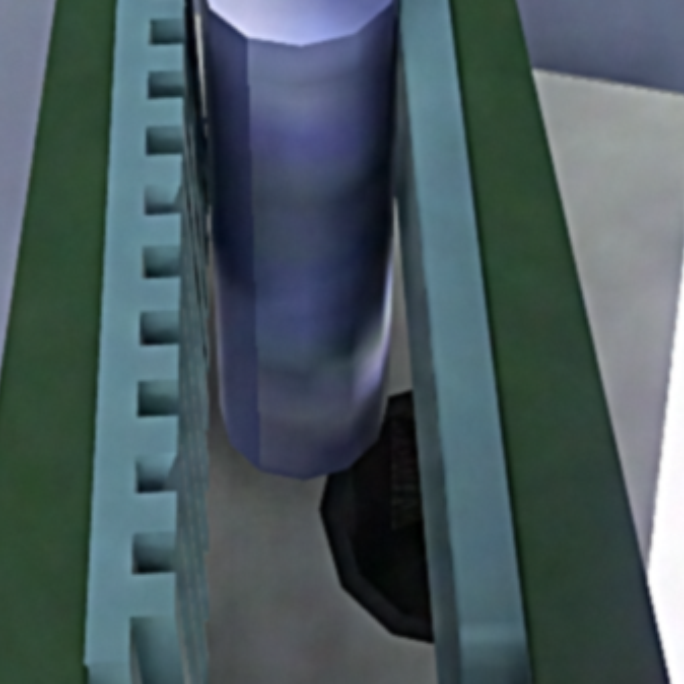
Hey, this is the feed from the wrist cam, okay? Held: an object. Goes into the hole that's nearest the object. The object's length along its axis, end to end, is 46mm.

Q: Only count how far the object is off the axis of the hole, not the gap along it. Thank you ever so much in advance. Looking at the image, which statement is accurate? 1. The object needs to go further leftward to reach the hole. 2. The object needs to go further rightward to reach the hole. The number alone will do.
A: 2
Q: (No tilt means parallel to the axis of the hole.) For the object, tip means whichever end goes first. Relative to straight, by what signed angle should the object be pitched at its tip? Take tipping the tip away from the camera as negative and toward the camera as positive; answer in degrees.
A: -4°
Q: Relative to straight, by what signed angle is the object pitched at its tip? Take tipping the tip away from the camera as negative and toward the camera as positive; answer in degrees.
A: +4°
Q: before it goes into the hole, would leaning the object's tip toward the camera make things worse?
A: yes
